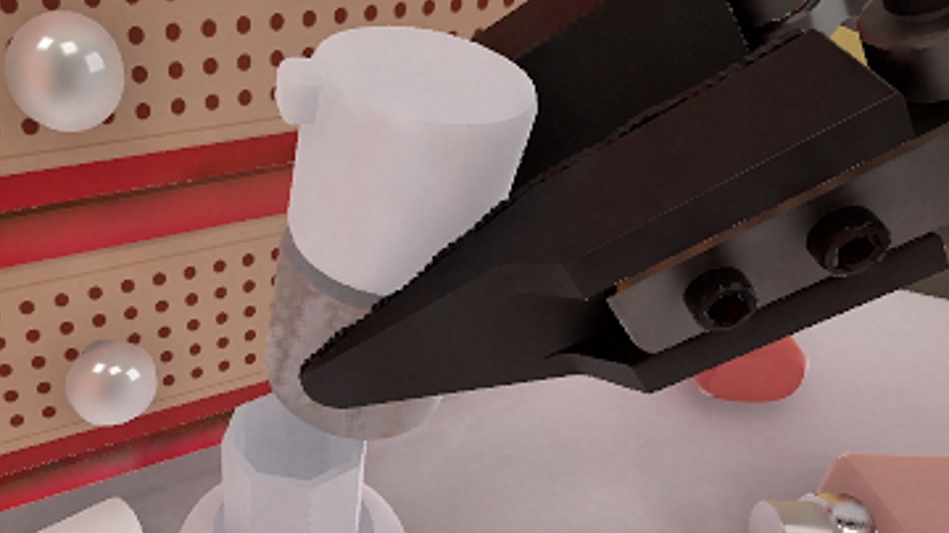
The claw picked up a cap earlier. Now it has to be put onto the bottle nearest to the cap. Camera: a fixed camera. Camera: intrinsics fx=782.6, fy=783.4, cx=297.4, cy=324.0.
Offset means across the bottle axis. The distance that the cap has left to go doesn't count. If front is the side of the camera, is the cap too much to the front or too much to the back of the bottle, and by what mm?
Too much to the back, 7 mm.

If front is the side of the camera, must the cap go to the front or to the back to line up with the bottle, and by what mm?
To the front, 7 mm.

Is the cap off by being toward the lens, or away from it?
Away from the lens, 7 mm.

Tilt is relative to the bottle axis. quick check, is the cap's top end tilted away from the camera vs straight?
no

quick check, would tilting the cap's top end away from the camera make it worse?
no

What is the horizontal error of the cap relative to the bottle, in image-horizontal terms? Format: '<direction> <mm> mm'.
right 8 mm

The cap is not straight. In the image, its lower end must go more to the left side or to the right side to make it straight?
right

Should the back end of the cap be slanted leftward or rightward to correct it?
It should be slanted leftward.

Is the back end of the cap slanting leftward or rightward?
It slants rightward.
